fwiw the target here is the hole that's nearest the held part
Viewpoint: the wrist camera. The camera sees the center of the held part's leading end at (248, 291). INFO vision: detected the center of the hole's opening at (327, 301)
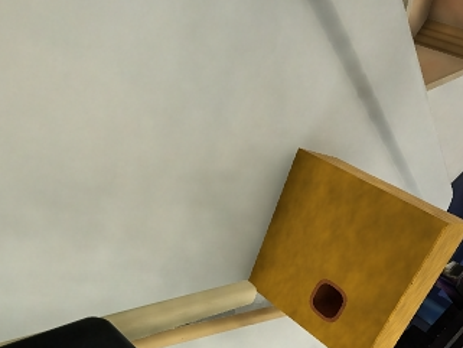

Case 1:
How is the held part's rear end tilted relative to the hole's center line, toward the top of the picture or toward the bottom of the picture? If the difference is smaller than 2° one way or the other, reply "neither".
down
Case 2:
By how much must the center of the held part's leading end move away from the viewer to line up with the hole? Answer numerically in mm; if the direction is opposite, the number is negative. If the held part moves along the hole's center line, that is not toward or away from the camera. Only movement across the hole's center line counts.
-7.1
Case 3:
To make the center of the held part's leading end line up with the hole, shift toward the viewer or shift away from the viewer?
toward
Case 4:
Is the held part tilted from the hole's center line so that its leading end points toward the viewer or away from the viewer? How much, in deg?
1° toward
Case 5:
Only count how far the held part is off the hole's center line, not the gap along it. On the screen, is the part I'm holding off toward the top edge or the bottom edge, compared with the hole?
top
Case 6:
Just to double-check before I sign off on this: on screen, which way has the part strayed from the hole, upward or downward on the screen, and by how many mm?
Upward, 7.7 mm
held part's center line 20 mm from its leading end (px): (195, 306)
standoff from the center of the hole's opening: 29.1 mm
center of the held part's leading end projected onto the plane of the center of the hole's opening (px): (305, 282)
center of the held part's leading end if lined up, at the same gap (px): (272, 314)
